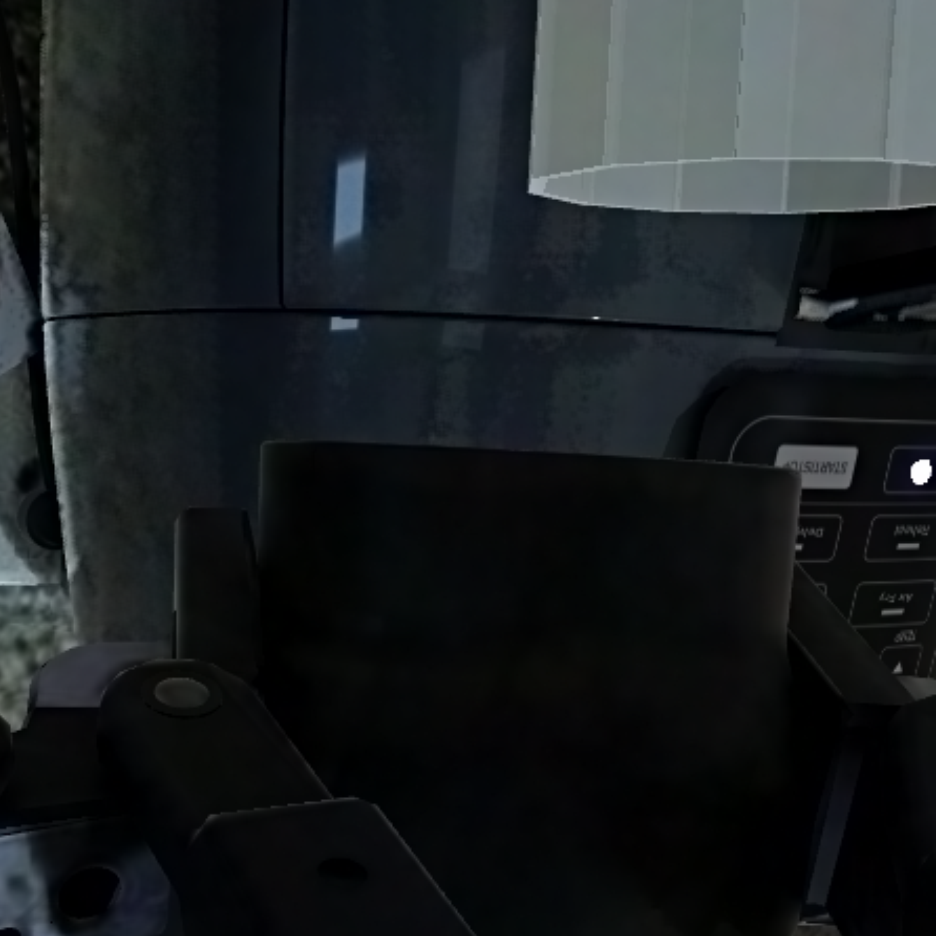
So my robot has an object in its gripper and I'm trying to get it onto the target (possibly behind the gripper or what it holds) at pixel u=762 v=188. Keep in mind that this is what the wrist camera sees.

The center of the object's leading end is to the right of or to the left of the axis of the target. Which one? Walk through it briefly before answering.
Leading end at (522, 453), target at (762, 188)
Gap along the axis ≈ 24.4 mm
Pushed straight on, it lands at (537, 179)
Its miss has a component of 225.2 px to the left
Scale that way ≈ 11.8 px/mm
Offset = 225.2 / 11.8 = 19.1 mm
=> Left
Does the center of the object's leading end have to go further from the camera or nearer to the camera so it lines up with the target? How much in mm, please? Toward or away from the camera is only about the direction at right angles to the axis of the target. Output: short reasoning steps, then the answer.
Leading end at (522, 453), target at (762, 188)
Gap along the axis ≈ 24.4 mm
Pushed straight on, it lands at (537, 179)
Its miss has a component of 9.6 px nearer to the camera
Scale that way ≈ 1.38 px/mm
Offset = 9.6 / 1.38 = 7.0 mm
=> Further, 7.0 mm
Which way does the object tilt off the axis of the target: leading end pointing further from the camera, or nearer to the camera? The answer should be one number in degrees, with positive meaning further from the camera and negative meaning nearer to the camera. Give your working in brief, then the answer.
If it were straight, the object would be seen about 92° from end-on
It's seen about 89° from end-on
Its back end leans 92 - 89 = 3° nearer to the camera, so its leading end points further from the camera
=> 3
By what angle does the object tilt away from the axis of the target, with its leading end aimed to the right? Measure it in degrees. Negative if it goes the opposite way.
0
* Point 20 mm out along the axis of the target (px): (748, 413)
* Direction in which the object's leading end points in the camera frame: [0.05, -1.00, -0.01]
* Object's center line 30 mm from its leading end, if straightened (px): (505, 783)
